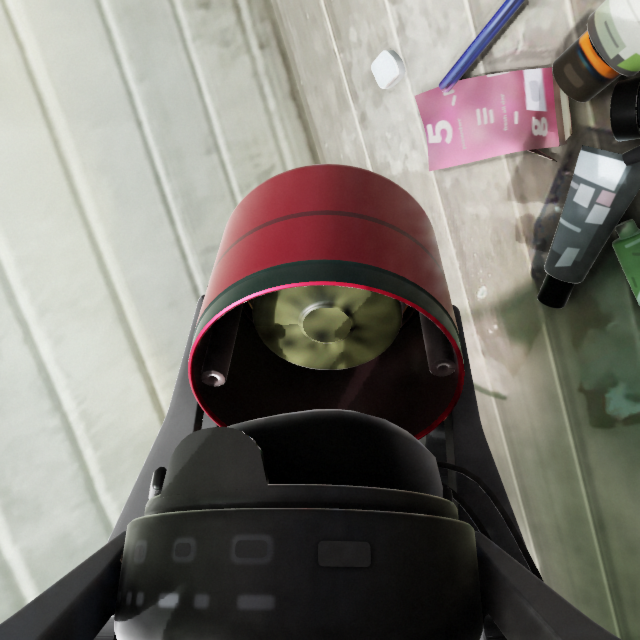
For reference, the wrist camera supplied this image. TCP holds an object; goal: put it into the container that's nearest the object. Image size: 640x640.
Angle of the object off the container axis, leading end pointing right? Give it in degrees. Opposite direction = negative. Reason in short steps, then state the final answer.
Leading end at x=322, y=427
30 mm back along its center line: x=321, y=578
If it were straight, that would be at x=317, y=567
The difference has a component of 3.7 px right
At about 5.34 px/mm, that's 3.7 / 5.34 = 0.7 mm
Its tail end leans asin(0.7 / 30) = 1° that way, so its leading end points left
So: -1
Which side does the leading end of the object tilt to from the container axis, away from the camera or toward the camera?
Toward
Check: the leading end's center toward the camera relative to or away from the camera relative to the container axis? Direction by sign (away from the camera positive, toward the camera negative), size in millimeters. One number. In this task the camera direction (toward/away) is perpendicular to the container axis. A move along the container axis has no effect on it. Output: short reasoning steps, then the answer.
Leading end at x=322, y=427, container at x=325, y=387
Gap along the axis ≈ 11.4 mm
Pushed straight in, it lands at x=323, y=387
Its miss has a component of 0.8 px toward the camera
Scale that way ≈ 2.68 px/mm
Offset = 0.8 / 2.68 = 0.3 mm
So: -0.3
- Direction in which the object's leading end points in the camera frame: [0.01, -0.89, 0.46]
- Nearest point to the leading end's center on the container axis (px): x=324, y=428
